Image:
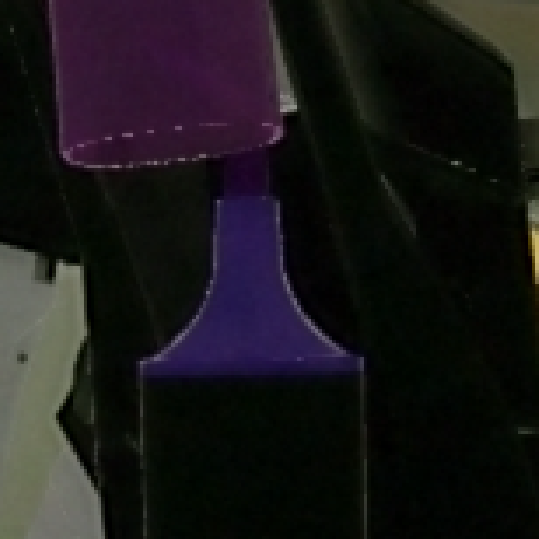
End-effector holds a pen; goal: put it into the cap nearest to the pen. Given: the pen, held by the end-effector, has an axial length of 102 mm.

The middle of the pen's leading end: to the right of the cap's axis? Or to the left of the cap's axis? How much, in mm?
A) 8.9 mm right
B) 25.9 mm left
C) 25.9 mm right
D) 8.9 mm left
A
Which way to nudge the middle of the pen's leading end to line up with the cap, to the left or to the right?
Left
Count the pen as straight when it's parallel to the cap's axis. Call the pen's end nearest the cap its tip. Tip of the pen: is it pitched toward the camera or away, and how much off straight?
Toward, 4.5°
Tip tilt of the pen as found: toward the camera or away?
As found, the tip is tilted 4.5° toward the camera.
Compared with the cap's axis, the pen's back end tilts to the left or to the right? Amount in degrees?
4.6 degrees left
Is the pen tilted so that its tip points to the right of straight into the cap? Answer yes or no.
yes
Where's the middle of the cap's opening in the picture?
(173, 145)
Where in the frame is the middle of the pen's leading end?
(246, 145)
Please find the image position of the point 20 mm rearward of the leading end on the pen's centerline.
(250, 309)
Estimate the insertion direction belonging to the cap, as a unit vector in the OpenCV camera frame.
[-0.10, -0.99, 0.04]
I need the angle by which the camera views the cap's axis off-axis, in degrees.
75.9
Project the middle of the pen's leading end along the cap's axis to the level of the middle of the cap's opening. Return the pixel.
(246, 139)
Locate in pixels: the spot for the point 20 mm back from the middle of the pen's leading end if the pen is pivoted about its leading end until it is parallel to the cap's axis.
(264, 308)
